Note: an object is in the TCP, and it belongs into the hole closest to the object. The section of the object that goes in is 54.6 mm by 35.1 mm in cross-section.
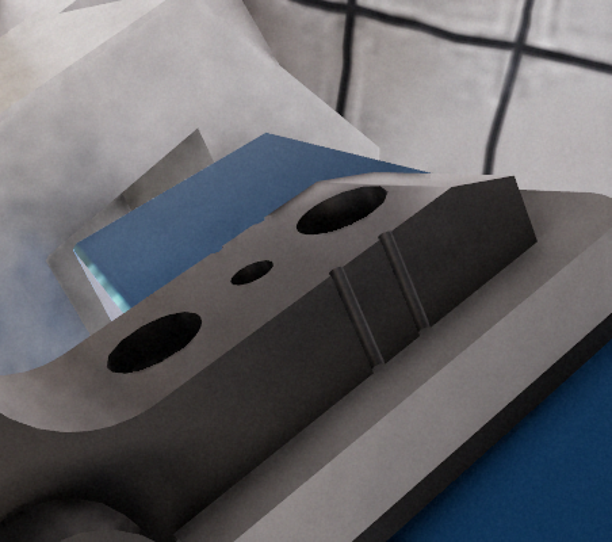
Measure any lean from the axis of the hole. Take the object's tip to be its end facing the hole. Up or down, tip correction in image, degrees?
Down 12°

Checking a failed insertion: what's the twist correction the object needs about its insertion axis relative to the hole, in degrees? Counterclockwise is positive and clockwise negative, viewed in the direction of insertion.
3°

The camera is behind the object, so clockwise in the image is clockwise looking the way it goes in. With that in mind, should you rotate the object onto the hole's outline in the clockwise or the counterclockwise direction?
Rotate it in the counterclockwise direction.

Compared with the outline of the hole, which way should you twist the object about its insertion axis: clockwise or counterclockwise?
Twist it counterclockwise.

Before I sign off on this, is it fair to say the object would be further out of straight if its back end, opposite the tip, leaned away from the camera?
No
